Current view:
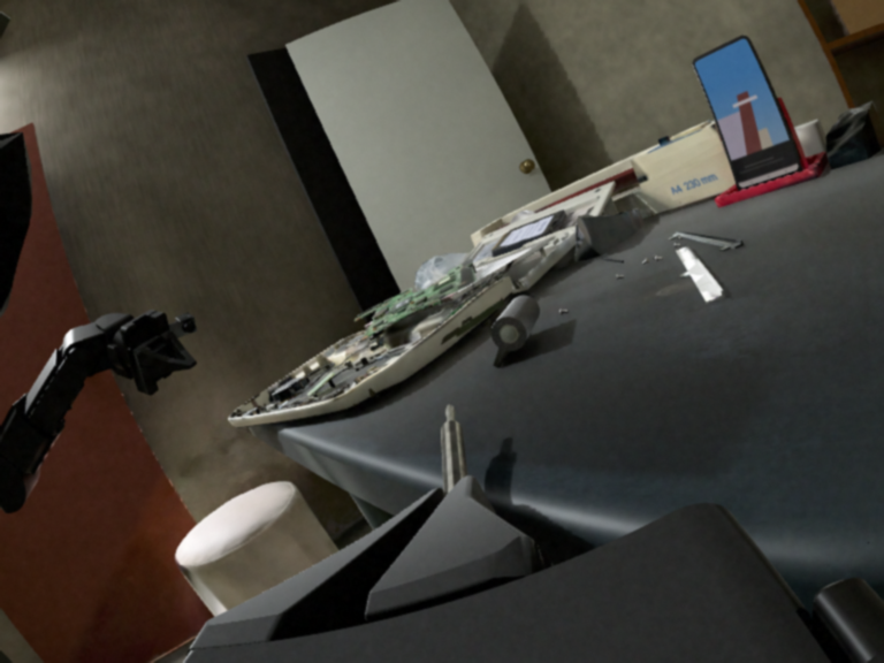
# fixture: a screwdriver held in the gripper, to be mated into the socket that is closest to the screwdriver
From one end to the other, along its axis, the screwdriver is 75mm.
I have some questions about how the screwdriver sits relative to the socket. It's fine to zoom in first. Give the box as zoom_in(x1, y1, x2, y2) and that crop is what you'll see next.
zoom_in(370, 290, 540, 460)
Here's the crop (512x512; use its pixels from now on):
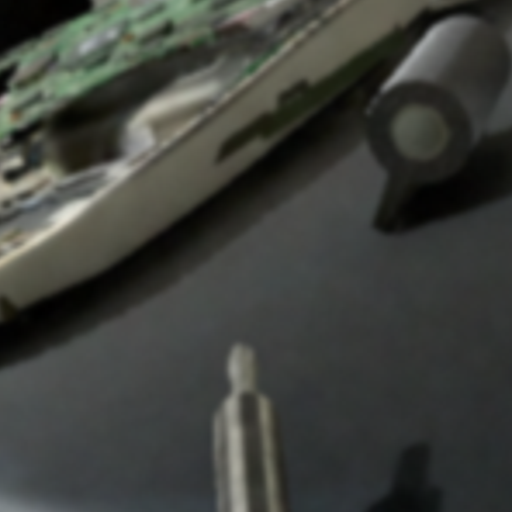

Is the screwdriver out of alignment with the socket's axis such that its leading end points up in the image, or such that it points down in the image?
Up

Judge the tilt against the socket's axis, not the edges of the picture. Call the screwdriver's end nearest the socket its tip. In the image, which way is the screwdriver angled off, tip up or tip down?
Tip up

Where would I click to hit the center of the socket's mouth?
[418, 132]

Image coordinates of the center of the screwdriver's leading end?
[241, 348]

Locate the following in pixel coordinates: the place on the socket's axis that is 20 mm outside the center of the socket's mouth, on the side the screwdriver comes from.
[392, 171]

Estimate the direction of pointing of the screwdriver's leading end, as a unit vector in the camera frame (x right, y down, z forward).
[-0.03, -0.38, 0.93]

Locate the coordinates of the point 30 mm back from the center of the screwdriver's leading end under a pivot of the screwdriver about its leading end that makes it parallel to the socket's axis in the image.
[143, 479]

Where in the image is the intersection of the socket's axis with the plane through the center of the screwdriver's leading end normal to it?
[271, 349]

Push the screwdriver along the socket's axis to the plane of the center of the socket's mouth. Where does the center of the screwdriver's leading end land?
[397, 132]
